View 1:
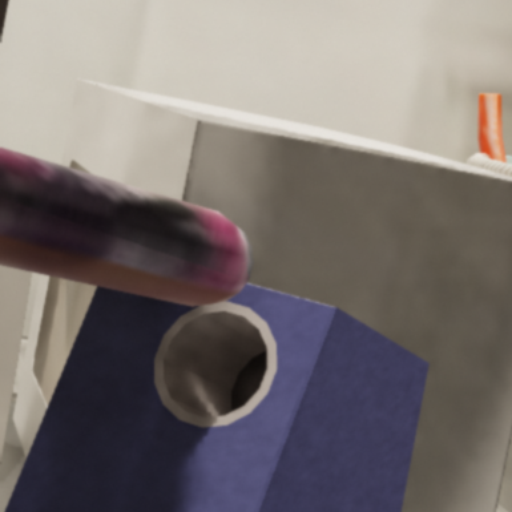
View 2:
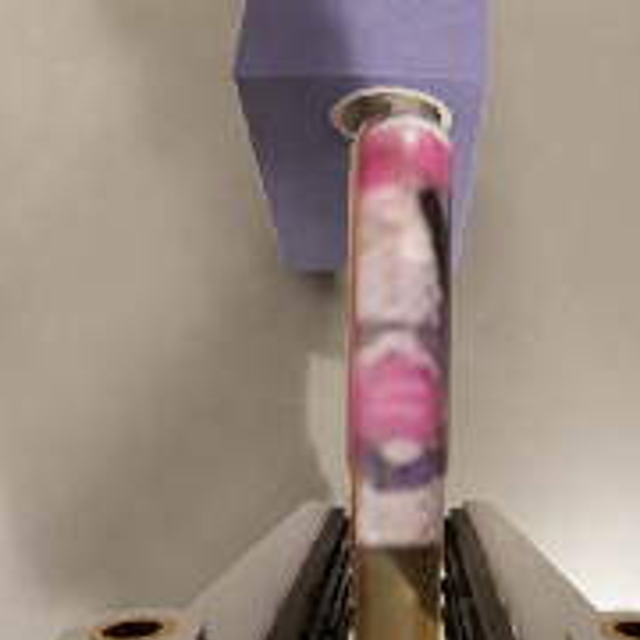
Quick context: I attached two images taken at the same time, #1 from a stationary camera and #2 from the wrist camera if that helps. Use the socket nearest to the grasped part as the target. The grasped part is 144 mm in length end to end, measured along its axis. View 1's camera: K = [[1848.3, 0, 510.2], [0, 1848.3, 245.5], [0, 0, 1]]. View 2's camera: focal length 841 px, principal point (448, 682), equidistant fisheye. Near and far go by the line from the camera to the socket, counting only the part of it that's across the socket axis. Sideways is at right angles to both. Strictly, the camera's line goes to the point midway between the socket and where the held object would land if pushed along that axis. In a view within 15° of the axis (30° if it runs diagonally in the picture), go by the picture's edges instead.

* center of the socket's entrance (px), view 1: (214, 363)
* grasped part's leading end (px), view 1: (216, 261)
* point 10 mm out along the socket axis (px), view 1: (175, 344)
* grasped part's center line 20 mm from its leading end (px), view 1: (127, 238)
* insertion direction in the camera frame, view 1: [0.43, 0.33, 0.84]
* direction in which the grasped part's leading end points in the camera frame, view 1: [0.45, 0.16, 0.88]
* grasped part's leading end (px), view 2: (402, 125)
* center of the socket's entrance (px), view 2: (390, 117)
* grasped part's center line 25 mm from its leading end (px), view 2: (399, 261)
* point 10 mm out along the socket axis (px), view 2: (387, 159)
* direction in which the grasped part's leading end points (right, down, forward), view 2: [0.01, -0.98, -0.19]
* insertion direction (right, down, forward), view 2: [0.03, -1.00, -0.02]
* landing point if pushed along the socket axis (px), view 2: (406, 76)
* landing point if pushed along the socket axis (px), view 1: (259, 286)
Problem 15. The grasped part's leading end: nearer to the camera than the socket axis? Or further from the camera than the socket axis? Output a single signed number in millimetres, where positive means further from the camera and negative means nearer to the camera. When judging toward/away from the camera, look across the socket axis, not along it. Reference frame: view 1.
-0.4
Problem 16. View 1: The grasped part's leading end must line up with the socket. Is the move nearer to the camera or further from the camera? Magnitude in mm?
further, 0.4 mm
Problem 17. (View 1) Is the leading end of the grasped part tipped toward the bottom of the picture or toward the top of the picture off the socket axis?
up
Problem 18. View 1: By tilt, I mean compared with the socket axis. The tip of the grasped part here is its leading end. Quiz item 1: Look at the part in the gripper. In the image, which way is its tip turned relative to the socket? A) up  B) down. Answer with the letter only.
A
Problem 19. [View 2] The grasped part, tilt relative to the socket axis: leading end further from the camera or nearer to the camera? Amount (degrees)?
nearer, 10°
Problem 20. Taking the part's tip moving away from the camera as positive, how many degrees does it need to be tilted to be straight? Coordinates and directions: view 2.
10°
